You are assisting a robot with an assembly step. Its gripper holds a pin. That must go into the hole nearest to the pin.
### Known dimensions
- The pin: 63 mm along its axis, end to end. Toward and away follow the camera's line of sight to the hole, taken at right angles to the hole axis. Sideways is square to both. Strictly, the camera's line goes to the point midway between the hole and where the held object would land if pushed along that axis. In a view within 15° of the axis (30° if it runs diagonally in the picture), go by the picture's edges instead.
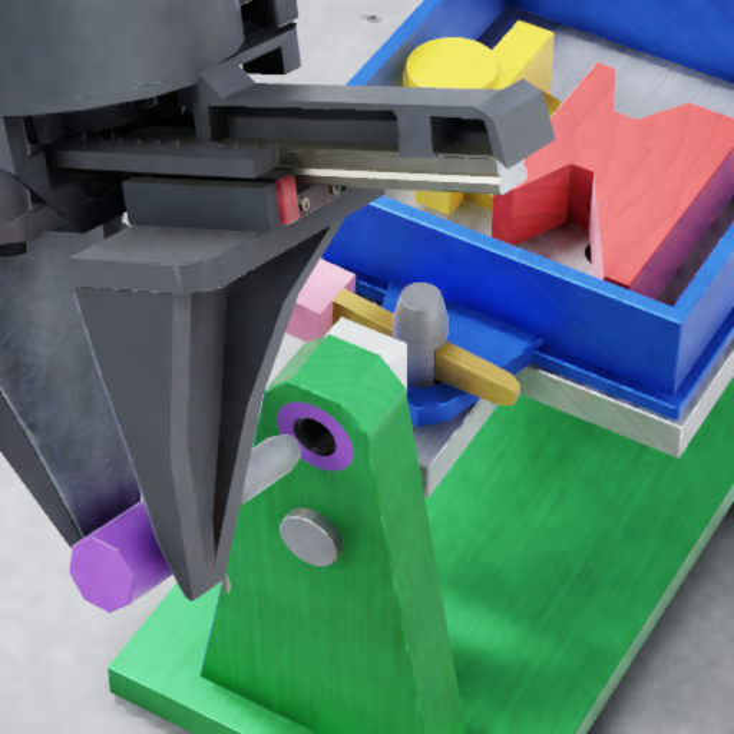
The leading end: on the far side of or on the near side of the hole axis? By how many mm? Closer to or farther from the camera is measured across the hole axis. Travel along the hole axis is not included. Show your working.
Leading end at (289, 447), hole at (315, 436)
Gap along the axis ≈ 8.0 mm
Pushed straight in, it lands at (309, 422)
Its miss has a component of 7.6 px to the near side
Scale that way ≈ 2.88 px/mm
Offset = 7.6 / 2.88 = 2.6 mm
Answer: 2.6 mm to the near side

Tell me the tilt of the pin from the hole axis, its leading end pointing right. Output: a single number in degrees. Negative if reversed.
+12

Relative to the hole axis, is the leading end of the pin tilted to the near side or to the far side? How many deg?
16 degrees to the far side

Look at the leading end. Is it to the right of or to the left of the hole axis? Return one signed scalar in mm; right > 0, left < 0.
-2.7
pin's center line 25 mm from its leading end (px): (219, 495)
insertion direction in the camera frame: [0.49, -0.63, 0.61]
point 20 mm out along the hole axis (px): (264, 501)
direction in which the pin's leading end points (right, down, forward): [0.51, -0.34, 0.79]
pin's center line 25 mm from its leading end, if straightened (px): (224, 531)
